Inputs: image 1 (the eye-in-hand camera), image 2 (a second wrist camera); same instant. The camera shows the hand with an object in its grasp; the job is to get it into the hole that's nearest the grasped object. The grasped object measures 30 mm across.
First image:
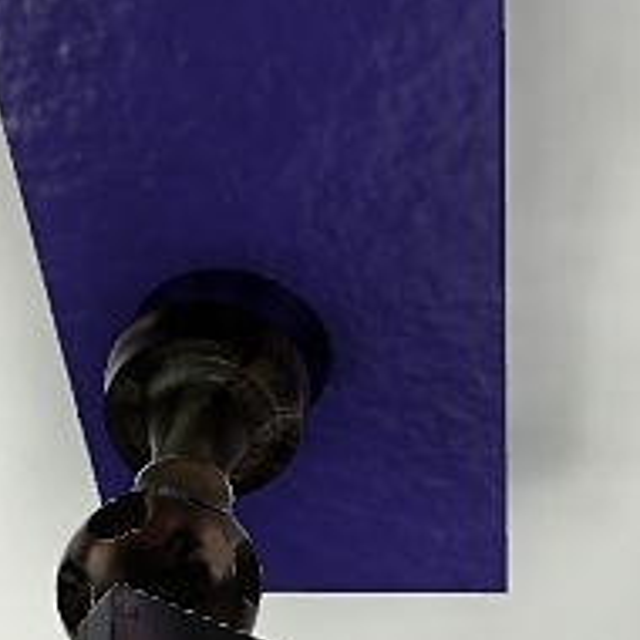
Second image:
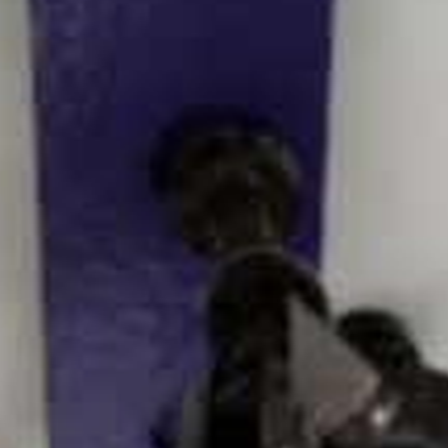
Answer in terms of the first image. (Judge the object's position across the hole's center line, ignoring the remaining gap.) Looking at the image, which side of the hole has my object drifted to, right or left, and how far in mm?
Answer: Left, 2 mm
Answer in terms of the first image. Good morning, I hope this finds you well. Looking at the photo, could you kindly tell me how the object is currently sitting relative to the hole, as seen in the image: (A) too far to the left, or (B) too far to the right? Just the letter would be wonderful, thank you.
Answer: A
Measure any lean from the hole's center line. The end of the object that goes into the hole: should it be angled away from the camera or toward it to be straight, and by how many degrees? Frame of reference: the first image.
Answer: Toward the camera, 5°
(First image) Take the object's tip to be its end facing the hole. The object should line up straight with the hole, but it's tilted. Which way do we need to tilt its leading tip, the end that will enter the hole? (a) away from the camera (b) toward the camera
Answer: b
